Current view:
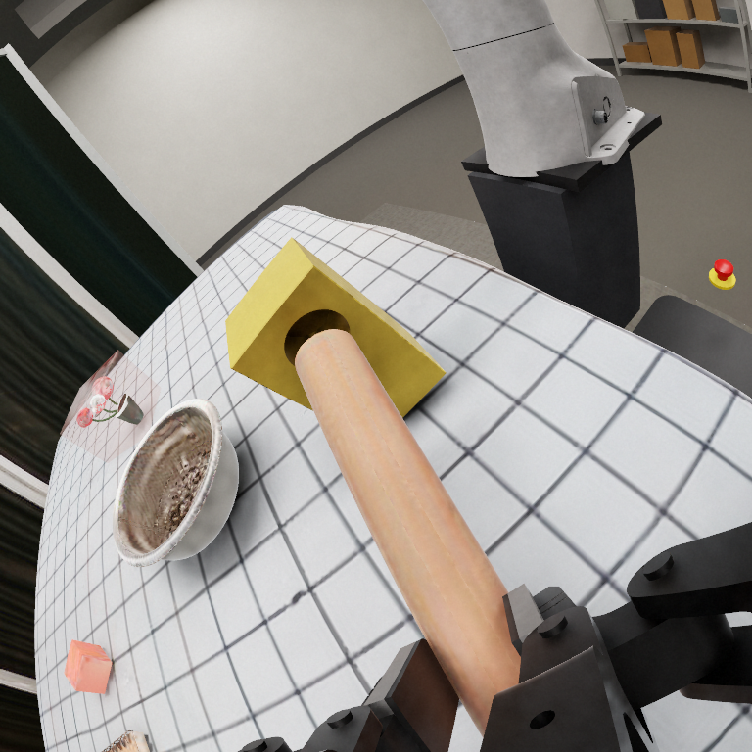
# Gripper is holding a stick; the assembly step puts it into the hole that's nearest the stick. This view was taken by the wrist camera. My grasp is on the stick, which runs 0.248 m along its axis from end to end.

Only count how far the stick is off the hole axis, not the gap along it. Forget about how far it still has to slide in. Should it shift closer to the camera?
No
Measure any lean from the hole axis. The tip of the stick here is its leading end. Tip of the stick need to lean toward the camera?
No
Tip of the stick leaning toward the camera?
Yes
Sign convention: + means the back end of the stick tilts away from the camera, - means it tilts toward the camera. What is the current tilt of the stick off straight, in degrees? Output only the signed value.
+12.7
